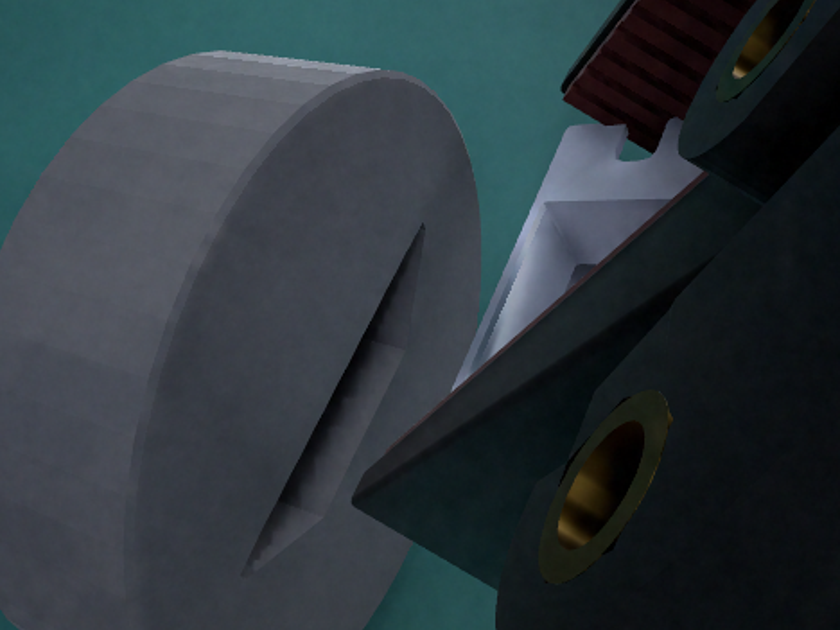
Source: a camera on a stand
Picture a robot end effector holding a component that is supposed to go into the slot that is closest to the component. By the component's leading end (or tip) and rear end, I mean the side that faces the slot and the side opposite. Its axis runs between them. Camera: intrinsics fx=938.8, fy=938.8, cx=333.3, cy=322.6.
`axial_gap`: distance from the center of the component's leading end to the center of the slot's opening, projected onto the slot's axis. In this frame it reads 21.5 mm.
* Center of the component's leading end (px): (512, 318)
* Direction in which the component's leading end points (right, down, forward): [-0.79, -0.09, 0.61]
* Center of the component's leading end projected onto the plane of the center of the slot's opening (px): (377, 285)

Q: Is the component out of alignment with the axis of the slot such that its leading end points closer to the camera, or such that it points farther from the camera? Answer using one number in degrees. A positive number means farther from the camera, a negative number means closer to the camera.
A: 11

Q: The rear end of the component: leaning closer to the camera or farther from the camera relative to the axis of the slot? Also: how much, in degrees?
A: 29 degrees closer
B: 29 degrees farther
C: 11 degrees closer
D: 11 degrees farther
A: C

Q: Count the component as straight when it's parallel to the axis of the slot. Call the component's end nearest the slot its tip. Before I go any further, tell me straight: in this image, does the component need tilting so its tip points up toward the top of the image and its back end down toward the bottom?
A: Yes
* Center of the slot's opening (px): (353, 406)

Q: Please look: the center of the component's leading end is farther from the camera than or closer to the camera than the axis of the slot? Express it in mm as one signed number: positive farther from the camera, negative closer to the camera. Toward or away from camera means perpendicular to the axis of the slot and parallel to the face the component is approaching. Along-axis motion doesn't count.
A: -3.1

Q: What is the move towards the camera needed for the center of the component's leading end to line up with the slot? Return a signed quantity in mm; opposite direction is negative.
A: -3.1
